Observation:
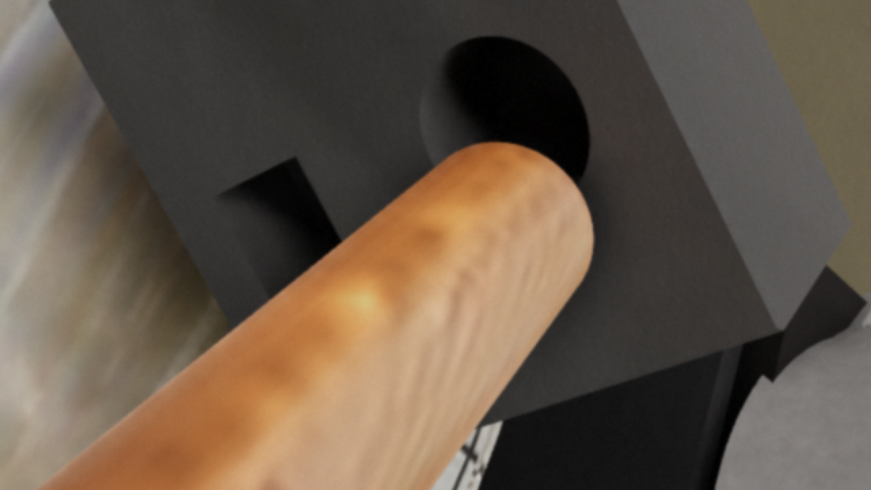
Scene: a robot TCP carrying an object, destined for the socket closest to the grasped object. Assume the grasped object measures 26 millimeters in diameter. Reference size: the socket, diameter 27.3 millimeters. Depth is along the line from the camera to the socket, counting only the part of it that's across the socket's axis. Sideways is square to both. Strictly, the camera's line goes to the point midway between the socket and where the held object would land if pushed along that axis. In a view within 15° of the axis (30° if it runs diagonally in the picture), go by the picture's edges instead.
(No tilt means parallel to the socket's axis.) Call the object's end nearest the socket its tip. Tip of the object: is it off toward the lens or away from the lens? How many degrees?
Away from the lens, 8°

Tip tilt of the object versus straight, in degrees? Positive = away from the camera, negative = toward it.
+8°
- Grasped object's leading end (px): (507, 228)
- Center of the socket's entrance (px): (502, 129)
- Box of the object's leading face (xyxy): [421, 139, 595, 312]
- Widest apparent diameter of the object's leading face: 183 px
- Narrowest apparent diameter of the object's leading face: 162 px
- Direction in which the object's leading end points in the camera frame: [0.24, -0.33, 0.91]
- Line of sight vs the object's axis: 27 degrees
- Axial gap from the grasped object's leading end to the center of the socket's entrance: 6.6 mm
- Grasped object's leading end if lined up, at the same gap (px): (481, 143)
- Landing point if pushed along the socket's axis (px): (527, 212)
